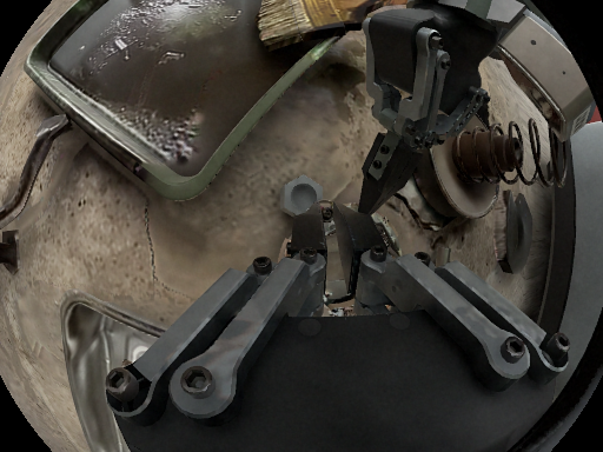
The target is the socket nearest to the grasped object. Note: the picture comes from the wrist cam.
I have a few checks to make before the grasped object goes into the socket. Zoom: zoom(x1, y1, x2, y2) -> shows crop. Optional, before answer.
zoom(260, 160, 380, 280)
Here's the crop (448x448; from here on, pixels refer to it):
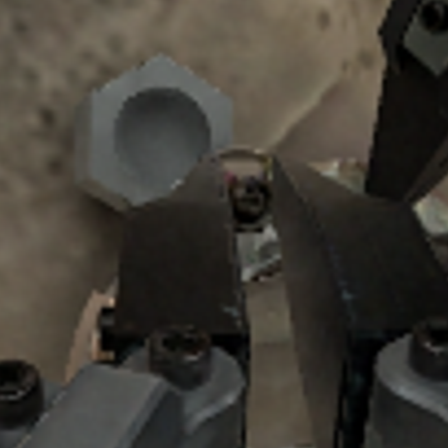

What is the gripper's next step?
Swing the grasped object's rear end 16.0° up in the image and 14.6° away from the camera, pivoting on its leading end. Shift the grasped object 12 mm up in the image and 4 mm toward the camera. Then guide it straight in.
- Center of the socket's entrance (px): [162, 136]
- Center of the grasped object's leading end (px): [237, 188]
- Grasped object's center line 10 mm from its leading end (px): [247, 207]
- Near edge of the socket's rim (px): [114, 149]
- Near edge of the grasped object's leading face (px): [193, 197]
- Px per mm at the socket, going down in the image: 5.4
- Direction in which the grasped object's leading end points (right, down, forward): [-0.06, -0.35, 0.94]
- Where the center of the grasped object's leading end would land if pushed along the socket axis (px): [197, 194]
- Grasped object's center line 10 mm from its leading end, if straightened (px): [259, 185]
